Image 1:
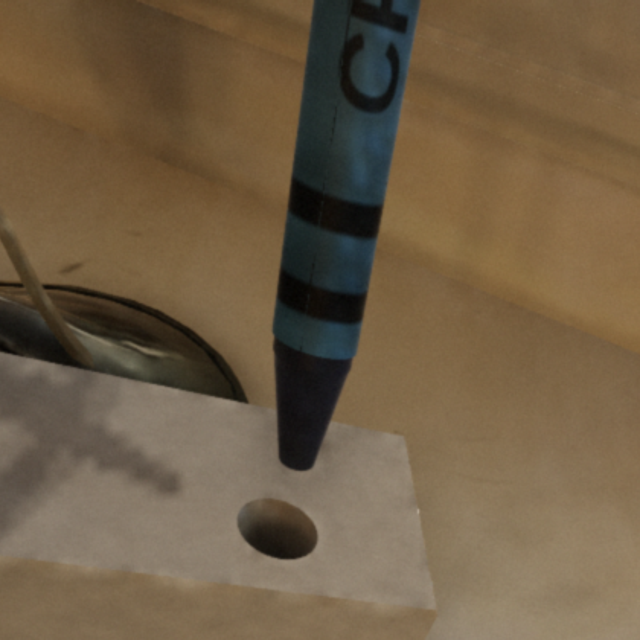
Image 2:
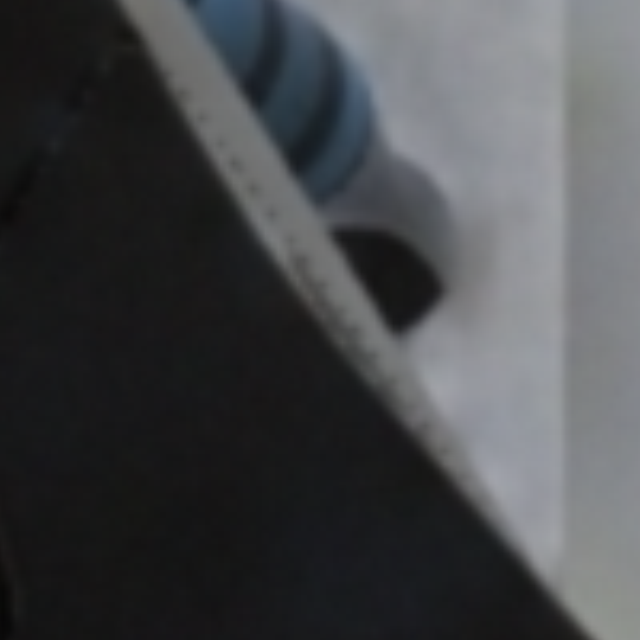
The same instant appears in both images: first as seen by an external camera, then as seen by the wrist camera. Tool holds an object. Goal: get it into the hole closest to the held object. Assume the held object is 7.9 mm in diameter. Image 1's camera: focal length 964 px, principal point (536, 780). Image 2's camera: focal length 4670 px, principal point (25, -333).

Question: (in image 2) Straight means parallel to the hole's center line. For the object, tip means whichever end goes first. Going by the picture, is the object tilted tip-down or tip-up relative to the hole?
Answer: tip-up

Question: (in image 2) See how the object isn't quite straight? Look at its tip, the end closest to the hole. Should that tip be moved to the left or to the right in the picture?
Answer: Left

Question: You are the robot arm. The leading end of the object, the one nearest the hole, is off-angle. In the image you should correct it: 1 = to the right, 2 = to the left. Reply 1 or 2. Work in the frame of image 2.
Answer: 2
